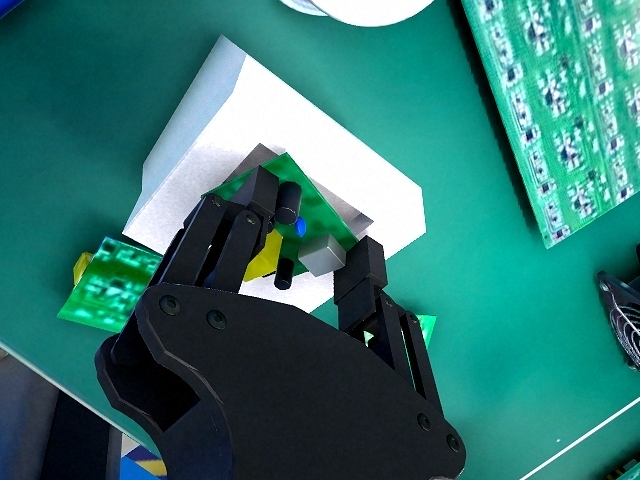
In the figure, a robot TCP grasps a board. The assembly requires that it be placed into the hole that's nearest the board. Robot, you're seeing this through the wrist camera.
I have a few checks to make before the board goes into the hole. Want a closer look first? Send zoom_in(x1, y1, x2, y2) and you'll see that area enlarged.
zoom_in(100, 20, 460, 380)
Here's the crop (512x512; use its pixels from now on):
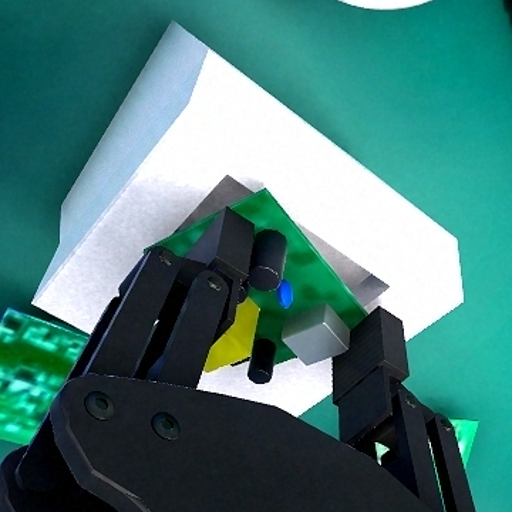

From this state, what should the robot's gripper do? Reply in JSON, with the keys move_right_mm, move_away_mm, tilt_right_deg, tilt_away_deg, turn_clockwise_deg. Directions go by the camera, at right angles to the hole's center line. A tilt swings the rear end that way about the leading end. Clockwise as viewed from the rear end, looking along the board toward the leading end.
{"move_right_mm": 0.1, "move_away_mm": 0.4, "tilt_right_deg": 1, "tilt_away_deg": 0, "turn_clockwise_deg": -17}
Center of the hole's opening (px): x=265, y=277
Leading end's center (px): x=263, y=287
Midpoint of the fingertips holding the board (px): x=295, y=293
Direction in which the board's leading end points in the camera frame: [0.09, -0.71, 0.70]
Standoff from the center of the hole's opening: 4.2 mm
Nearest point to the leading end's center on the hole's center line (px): x=263, y=288
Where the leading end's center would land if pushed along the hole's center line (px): x=265, y=275
